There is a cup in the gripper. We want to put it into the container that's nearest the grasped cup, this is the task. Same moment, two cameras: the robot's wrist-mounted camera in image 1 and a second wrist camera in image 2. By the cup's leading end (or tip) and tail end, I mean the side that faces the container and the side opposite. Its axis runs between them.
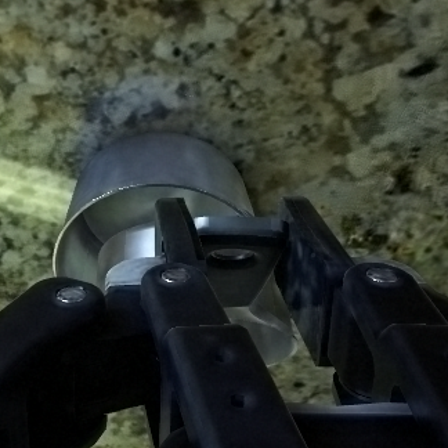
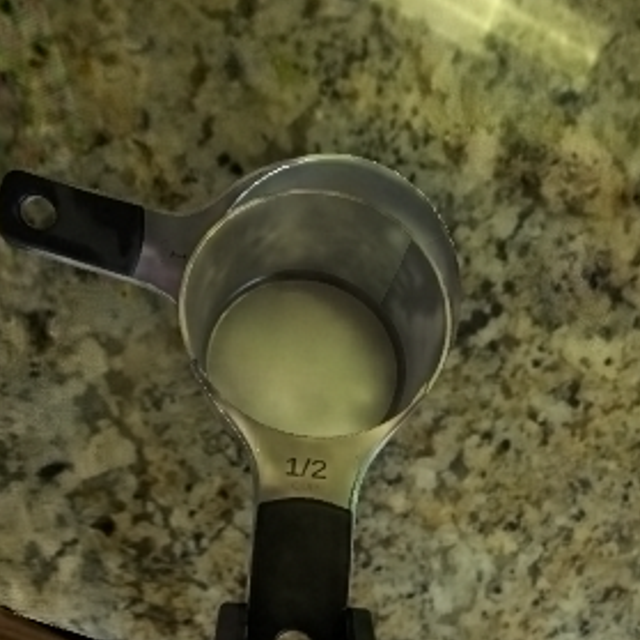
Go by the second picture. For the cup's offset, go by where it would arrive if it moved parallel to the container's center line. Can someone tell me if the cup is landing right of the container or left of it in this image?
It's landing left of it.
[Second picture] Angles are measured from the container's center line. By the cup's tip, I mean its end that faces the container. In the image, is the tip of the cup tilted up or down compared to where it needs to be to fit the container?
down
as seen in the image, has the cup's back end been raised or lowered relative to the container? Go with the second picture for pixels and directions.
it's been raised.
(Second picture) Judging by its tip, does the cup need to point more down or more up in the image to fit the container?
up
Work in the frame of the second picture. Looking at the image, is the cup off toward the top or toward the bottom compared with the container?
It's off toward the bottom of the image.
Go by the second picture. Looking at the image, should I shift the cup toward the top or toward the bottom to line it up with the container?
Shift it toward the top of the image.
